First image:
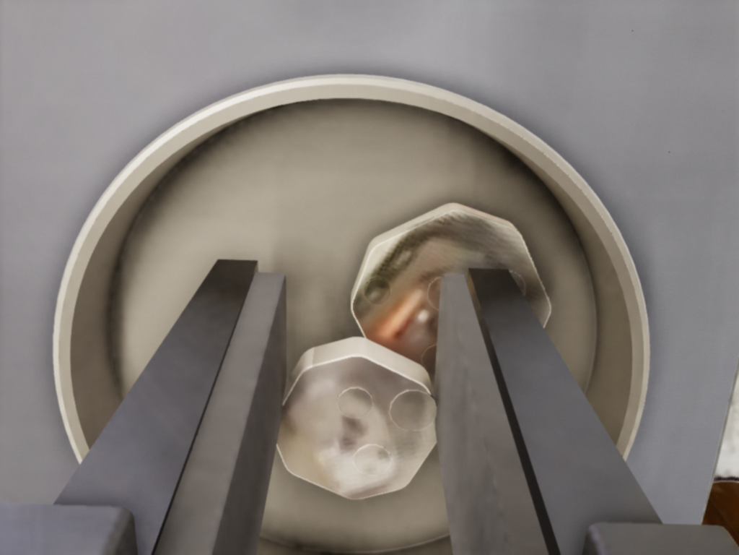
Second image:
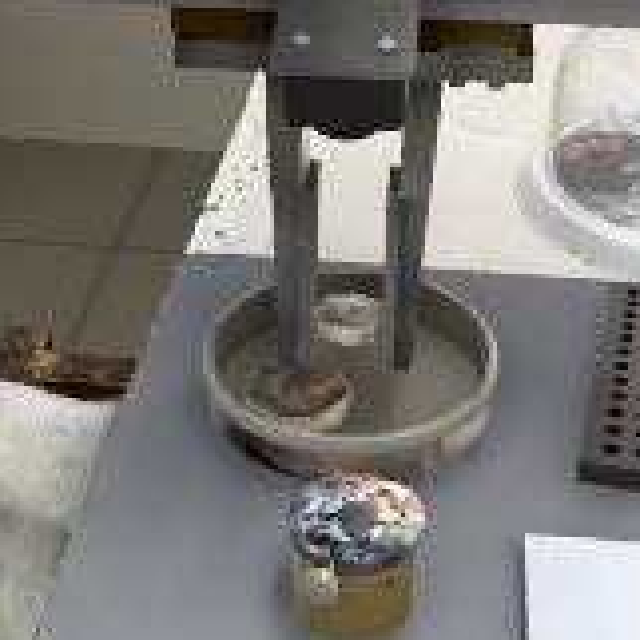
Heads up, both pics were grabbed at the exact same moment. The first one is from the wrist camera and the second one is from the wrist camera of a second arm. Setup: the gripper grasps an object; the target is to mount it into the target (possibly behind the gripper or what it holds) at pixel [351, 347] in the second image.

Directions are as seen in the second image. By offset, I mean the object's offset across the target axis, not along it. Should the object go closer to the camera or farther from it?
Closer

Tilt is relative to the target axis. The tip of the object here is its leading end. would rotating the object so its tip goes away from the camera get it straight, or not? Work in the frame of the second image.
yes

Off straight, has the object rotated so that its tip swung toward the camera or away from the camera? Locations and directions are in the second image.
Toward the camera
